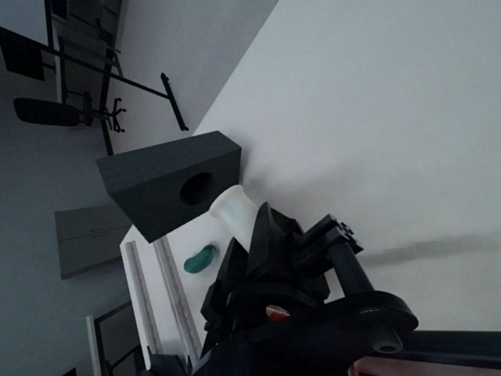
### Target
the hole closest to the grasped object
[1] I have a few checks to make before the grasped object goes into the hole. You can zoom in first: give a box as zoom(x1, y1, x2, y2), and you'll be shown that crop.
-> zoom(150, 130, 270, 250)
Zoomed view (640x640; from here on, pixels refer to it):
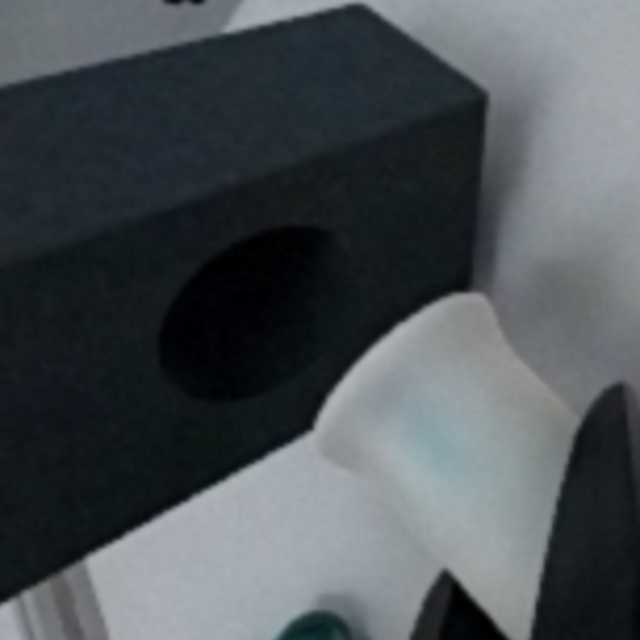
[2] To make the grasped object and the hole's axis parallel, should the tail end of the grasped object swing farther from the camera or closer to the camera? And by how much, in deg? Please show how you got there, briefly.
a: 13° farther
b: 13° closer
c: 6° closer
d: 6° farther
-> If it were straight, the grasped object would be seen about 59° from end-on
It's seen about 72° from end-on
Its tail end leans 72 - 59 = 13° farther from the camera, so its leading end points closer to the camera
Answer: b
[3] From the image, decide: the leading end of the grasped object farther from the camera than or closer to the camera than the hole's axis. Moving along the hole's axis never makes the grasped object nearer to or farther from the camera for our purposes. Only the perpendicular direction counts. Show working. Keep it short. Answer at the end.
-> Leading end at (401, 371), hole at (267, 318)
Gap along the axis ≈ 26.6 mm
Pushed straight in, it lands at (296, 261)
Its miss has a component of 25.7 px closer to the camera
Scale that way ≈ 4.46 px/mm
Offset = 25.7 / 4.46 = 5.8 mm
Answer: closer
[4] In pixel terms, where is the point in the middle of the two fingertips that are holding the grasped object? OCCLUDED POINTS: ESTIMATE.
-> (595, 514)
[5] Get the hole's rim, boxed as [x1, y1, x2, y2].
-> [157, 226, 360, 402]
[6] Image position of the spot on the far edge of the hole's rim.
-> (313, 363)
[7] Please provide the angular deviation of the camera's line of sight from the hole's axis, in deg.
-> 50
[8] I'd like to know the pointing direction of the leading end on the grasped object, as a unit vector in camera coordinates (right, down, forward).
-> [-0.69, -0.68, 0.25]
